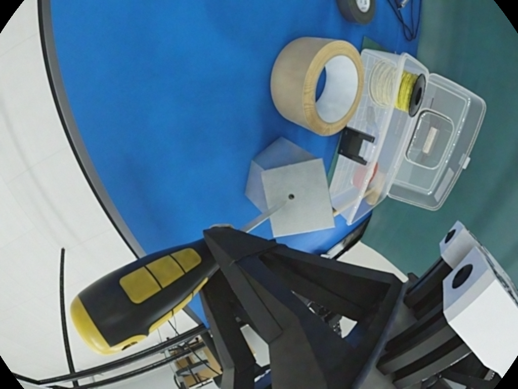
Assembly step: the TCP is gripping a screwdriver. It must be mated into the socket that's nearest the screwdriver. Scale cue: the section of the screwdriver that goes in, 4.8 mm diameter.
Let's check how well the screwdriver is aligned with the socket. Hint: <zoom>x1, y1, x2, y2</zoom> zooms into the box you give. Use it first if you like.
<zoom>230, 150, 330, 250</zoom>
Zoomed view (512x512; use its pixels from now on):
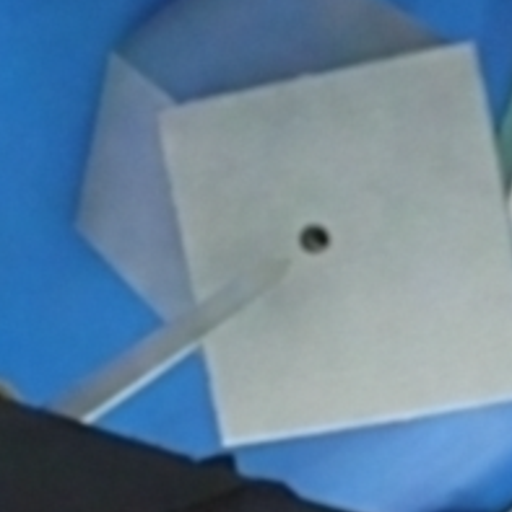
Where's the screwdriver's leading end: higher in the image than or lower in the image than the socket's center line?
Lower
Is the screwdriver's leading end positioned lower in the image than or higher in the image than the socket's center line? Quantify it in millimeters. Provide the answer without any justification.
Lower, 2.1 mm
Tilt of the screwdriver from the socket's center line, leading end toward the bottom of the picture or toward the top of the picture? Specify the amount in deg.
Up, 11°
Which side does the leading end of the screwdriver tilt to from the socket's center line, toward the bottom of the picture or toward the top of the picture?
Up
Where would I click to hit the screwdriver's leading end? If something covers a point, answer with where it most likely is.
(288, 261)
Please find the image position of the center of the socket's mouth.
(314, 239)
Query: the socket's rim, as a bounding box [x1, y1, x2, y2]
[299, 223, 329, 254]
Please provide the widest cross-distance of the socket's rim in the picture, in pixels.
31 px
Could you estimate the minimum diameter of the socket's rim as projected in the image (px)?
30 px
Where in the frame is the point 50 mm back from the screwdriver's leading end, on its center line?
(134, 368)
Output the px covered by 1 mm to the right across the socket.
5.4
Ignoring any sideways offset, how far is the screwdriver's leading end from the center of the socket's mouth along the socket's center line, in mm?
Hard to tell when looking along the axis: roughly 13 to 34 mm. A look from the side would settle it.
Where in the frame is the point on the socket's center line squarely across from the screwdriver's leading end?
(299, 248)
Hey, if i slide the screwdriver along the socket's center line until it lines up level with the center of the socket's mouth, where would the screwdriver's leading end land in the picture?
(304, 250)
